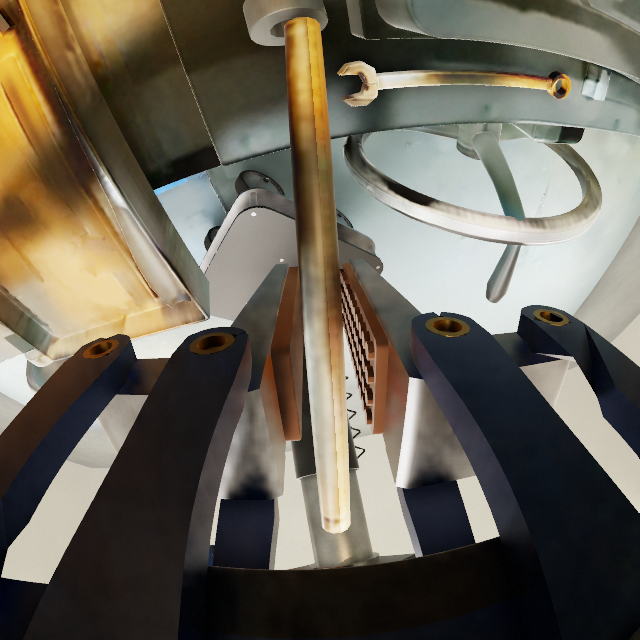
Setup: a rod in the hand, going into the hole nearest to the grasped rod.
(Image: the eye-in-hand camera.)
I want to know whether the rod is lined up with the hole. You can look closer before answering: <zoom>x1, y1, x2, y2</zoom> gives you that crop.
<zoom>220, 0, 380, 160</zoom>
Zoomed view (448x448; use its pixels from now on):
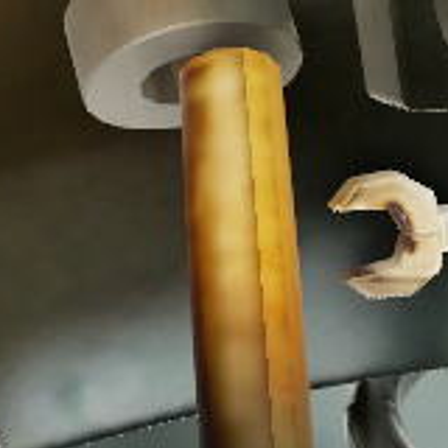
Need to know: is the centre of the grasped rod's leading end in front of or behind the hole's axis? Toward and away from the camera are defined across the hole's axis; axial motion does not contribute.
In front
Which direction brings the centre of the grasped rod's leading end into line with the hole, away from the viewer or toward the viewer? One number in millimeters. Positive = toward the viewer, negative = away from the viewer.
-5.3
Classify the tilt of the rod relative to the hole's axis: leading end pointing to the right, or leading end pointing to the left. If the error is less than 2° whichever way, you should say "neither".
Right
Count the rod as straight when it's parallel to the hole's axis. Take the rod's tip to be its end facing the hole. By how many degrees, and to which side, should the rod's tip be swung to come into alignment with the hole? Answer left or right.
8.6 degrees, left
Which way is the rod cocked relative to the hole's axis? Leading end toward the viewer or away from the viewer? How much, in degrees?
Away, 10.7°
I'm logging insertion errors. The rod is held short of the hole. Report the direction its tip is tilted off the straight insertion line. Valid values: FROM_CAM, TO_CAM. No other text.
FROM_CAM
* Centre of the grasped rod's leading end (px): [229, 77]
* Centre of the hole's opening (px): [194, 79]
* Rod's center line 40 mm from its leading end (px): [248, 331]
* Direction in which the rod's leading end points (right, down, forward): [-0.07, -0.97, -0.22]
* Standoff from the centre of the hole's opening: 4.1 mm
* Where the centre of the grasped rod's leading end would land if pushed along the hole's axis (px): [222, 53]
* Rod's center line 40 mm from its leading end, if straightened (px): [303, 341]
